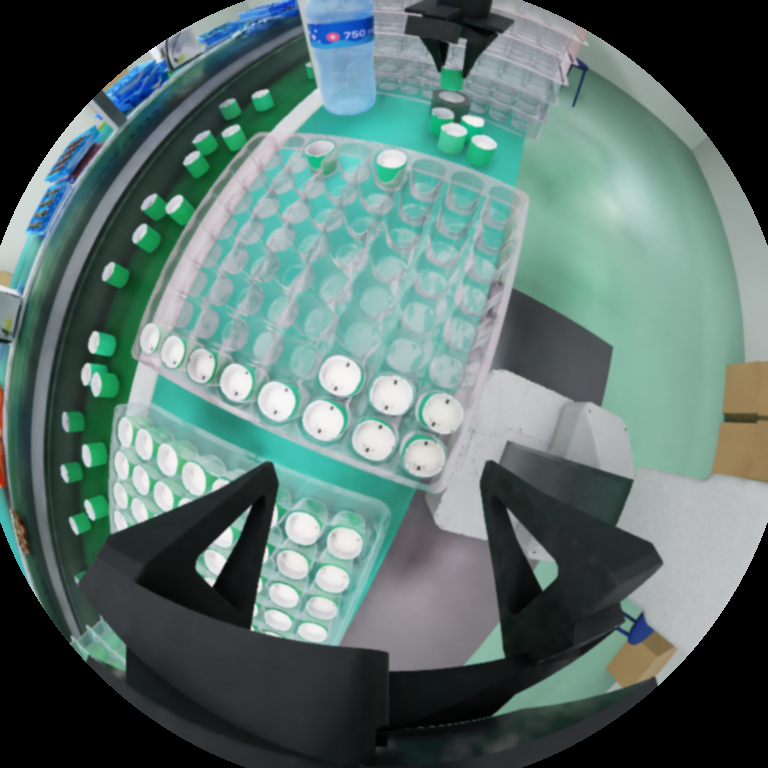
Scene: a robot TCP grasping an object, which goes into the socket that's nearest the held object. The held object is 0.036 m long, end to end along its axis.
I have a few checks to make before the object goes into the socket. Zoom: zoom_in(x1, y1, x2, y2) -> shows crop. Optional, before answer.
zoom_in(400, 40, 500, 140)
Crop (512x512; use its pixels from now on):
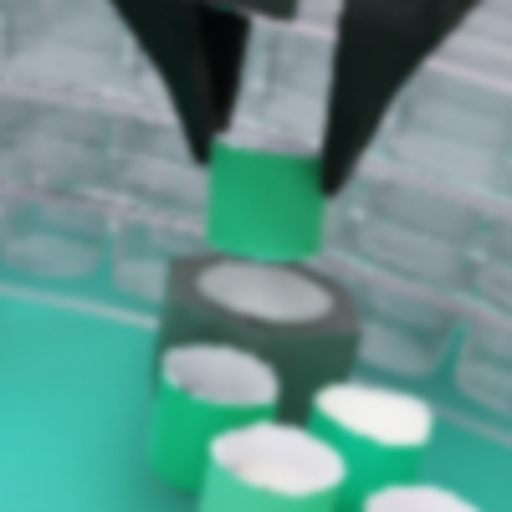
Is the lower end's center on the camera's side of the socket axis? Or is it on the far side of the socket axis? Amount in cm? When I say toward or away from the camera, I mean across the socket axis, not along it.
Hard to tell from this view: somewhere between 0.2 cm to the camera's side and 1.3 cm to the far side. A closer look or another angle would help.
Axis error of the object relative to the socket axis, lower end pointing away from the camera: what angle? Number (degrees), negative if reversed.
-12.6
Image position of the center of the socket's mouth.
[265, 291]
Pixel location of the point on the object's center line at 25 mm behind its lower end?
[269, 178]
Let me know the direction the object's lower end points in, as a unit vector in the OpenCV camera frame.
[0.04, 0.29, 0.96]
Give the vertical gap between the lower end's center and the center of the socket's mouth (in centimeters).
0.8 cm
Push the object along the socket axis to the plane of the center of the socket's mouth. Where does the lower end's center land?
[257, 280]
